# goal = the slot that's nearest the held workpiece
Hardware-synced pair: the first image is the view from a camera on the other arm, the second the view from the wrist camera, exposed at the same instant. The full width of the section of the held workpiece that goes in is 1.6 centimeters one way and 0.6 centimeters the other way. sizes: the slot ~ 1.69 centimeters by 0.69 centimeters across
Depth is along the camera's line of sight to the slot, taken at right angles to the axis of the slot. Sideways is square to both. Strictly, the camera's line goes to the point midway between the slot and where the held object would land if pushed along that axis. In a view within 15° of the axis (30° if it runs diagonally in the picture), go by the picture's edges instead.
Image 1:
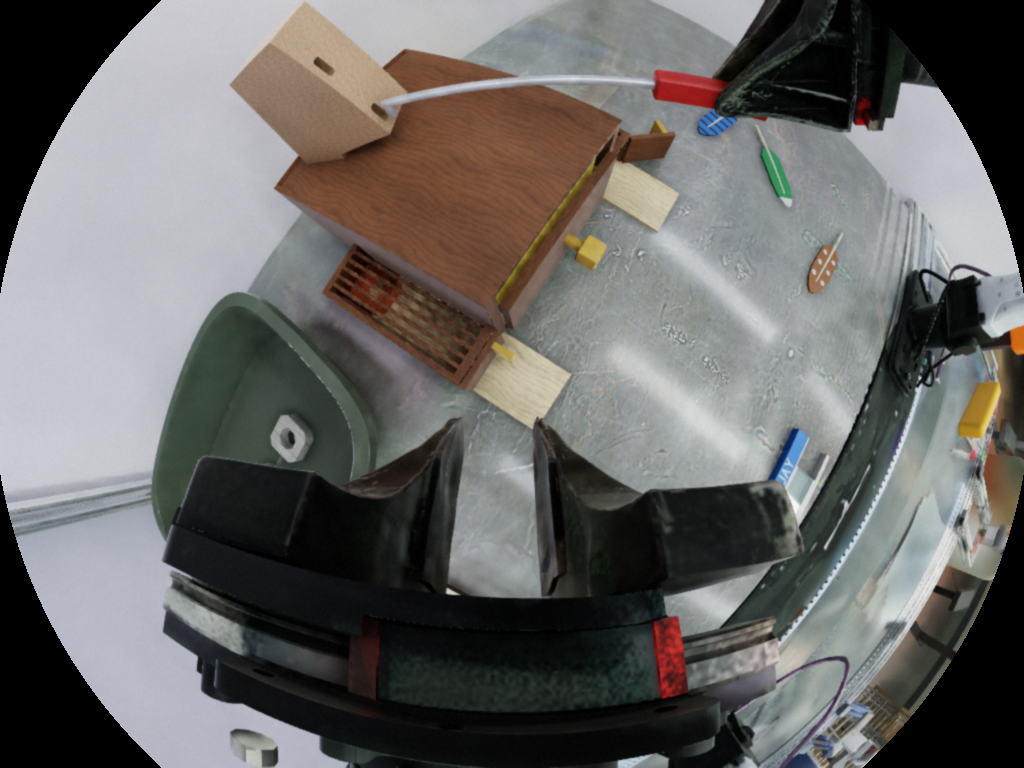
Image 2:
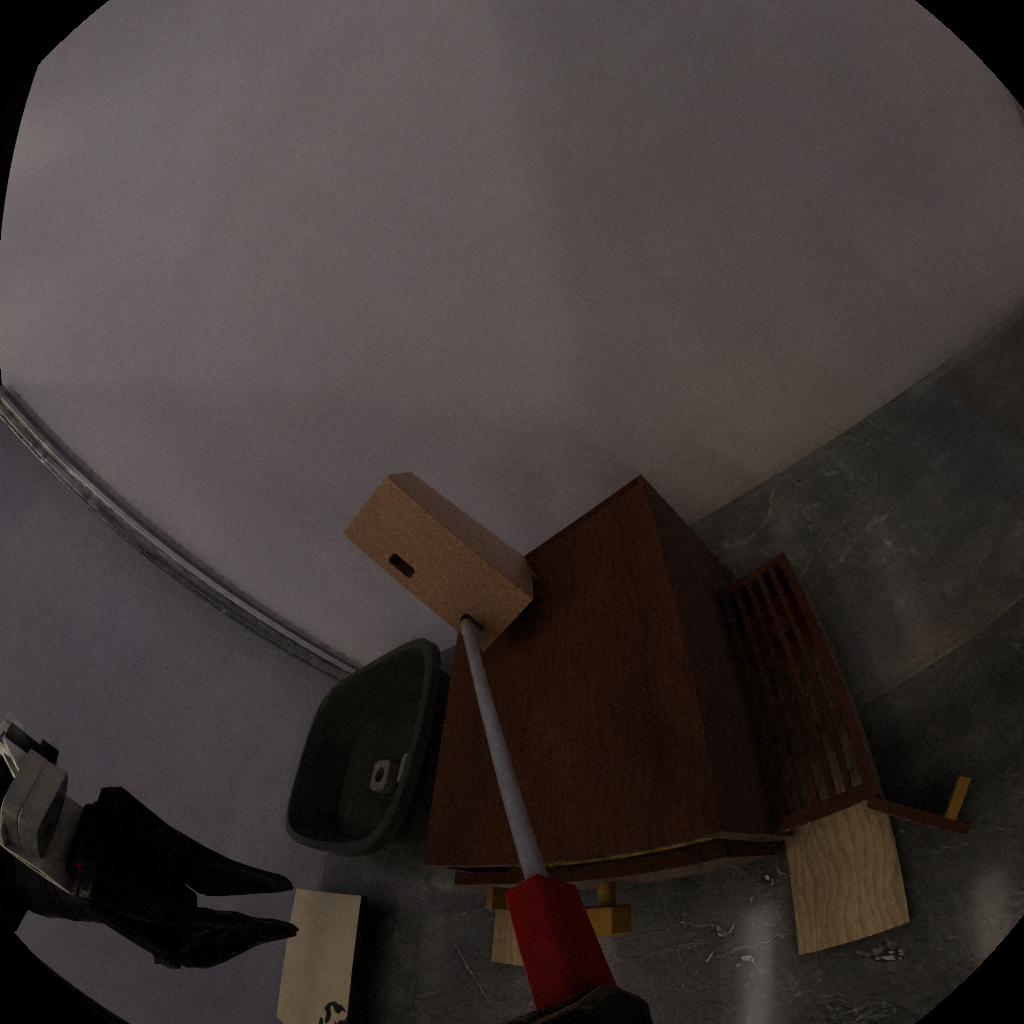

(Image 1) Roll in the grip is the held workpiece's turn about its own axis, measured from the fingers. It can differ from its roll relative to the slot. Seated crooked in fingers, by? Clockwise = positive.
+4°
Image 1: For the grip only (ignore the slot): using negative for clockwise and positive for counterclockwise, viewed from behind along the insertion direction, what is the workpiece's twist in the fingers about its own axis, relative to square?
-4°
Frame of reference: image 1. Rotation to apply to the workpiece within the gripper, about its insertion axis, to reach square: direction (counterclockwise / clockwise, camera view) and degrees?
counterclockwise, 4°
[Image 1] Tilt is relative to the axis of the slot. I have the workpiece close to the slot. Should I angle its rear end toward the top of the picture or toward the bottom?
Top
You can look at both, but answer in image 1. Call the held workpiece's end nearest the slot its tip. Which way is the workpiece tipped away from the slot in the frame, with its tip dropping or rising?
rising
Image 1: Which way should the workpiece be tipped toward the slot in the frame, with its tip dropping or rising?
dropping
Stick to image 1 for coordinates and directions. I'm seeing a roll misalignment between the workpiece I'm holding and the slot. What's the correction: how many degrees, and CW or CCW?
5° CCW
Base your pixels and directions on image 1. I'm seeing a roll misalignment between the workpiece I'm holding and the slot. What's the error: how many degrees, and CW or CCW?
5° CW
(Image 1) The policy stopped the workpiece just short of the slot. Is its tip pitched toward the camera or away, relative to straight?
Its tip is pitched toward the camera.
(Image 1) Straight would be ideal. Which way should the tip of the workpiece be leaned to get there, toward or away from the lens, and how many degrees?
Away from the lens, 11°
